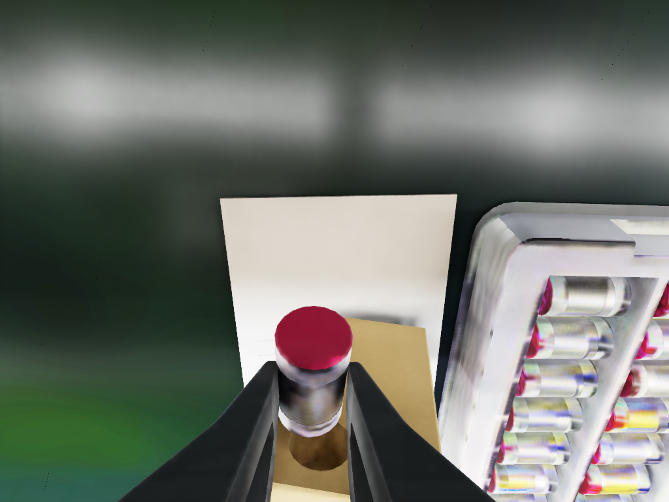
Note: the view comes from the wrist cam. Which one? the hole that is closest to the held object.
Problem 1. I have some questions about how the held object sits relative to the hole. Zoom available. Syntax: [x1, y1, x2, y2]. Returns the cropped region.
[150, 190, 460, 500]
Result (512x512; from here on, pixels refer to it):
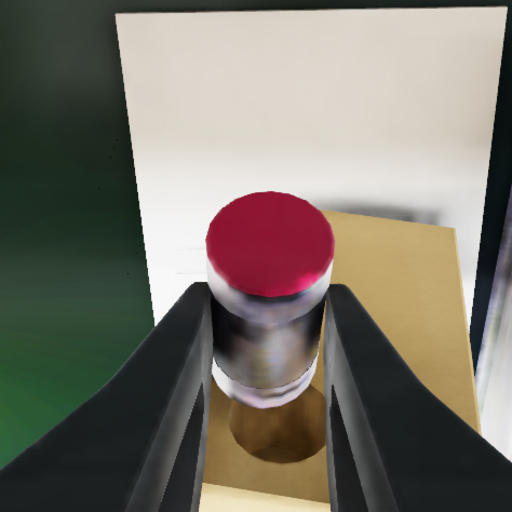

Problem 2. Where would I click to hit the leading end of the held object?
[263, 357]

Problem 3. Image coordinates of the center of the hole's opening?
[281, 416]

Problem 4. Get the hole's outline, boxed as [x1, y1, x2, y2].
[228, 376, 333, 463]

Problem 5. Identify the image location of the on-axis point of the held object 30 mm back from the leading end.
[269, 254]

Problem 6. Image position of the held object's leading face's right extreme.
[316, 361]

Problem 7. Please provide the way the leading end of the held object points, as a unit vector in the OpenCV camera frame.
[-0.07, 0.75, 0.66]

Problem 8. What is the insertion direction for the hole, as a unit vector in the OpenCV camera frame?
[-0.08, 0.90, 0.43]

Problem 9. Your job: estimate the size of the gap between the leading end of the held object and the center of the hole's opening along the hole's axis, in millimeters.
14.3 mm

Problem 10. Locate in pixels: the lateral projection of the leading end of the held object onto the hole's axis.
[286, 359]

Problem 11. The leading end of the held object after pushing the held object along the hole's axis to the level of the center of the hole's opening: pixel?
[258, 414]

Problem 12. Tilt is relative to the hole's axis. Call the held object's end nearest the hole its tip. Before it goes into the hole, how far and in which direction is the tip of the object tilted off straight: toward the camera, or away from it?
16° away from the camera
